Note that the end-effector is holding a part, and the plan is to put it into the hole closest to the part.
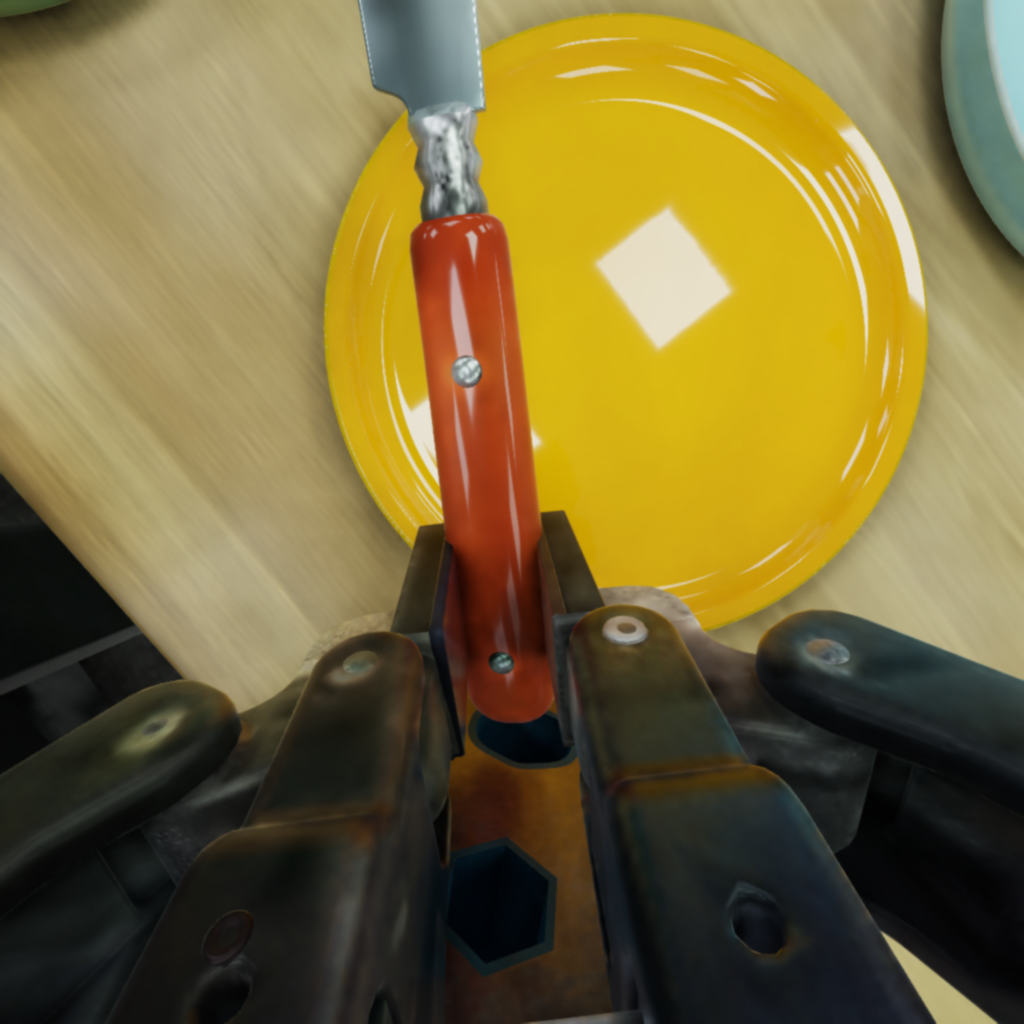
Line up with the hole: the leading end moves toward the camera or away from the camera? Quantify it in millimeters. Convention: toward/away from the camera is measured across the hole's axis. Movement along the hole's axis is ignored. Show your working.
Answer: Leading end at (516, 714), hole at (524, 732)
Gap along the axis ≈ 6.4 mm
Pushed straight in, it lands at (511, 740)
Its miss has a component of 10.1 px toward the camera
Scale that way ≈ 3.44 px/mm
Offset = 10.1 / 3.44 = 2.9 mm
Final answer: Away, 2.9 mm
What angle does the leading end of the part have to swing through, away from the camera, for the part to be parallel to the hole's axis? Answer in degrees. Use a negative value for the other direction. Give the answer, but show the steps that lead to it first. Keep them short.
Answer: If it were straight, the part would be seen about 52° from end-on
It's seen about 49° from end-on
Its back end leans 52 - 49 = 3° toward the camera, so its leading end points away from the camera
Final answer: -3
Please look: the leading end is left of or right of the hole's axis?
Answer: Left
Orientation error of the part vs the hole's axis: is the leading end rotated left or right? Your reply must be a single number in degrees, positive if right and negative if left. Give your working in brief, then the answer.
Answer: Leading end at (516, 714)
50 mm back along its center line: (485, 471)
If it were straight, that would be at (553, 469)
The difference has a component of 65.5 px left
At about 5.9 px/mm, that's 65.5 / 5.9 = 11.1 mm
Its back end leans asin(11.1 / 50) = 13° that way, so its leading end points right
Final answer: 13
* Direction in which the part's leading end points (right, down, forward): [0.10, 0.94, 0.32]
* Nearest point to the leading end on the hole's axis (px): (528, 706)
